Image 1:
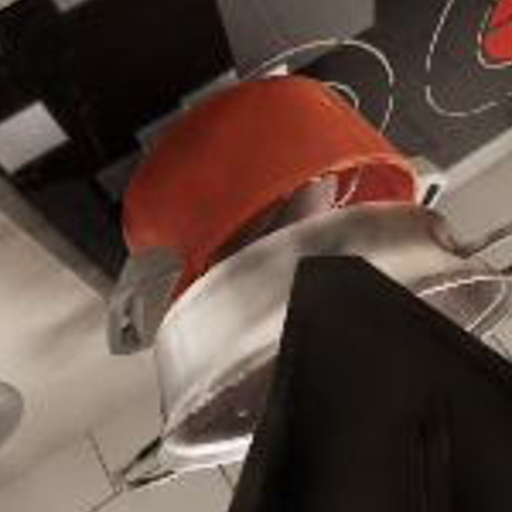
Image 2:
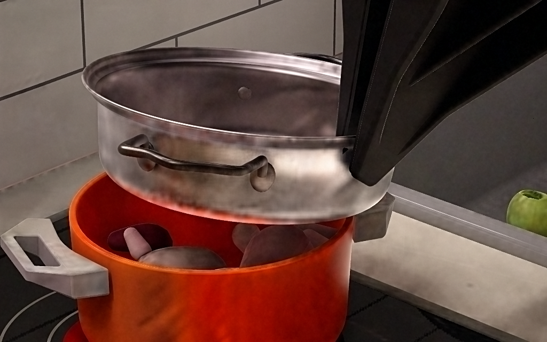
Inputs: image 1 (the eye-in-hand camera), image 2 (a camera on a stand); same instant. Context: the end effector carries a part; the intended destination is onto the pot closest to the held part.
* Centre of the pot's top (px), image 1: (304, 266)
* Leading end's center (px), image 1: (301, 287)
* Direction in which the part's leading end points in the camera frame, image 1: [-0.40, -0.81, 0.43]
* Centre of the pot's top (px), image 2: (211, 206)
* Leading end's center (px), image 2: (242, 183)
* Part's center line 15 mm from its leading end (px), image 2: (247, 133)
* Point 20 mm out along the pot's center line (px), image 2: (210, 143)
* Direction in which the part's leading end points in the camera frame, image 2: [-0.11, 0.95, 0.29]
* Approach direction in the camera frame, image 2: [0.00, 0.91, 0.41]
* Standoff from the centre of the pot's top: 7.9 mm
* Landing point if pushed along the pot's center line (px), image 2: (242, 207)
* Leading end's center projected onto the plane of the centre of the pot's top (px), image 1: (285, 266)
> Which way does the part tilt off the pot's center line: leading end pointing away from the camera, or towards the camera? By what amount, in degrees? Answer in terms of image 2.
7° towards
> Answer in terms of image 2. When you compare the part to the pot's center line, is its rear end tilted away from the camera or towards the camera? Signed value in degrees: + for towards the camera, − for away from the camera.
-7
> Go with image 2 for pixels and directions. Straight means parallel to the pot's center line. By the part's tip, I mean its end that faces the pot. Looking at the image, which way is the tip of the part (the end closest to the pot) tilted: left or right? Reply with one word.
left
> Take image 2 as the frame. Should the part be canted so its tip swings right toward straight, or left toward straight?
Right
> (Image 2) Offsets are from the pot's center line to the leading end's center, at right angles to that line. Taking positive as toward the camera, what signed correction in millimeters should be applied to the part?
-1.2 mm
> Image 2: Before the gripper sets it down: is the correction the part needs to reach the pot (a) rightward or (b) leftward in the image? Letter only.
b
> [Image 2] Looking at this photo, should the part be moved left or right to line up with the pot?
It should be moved left.
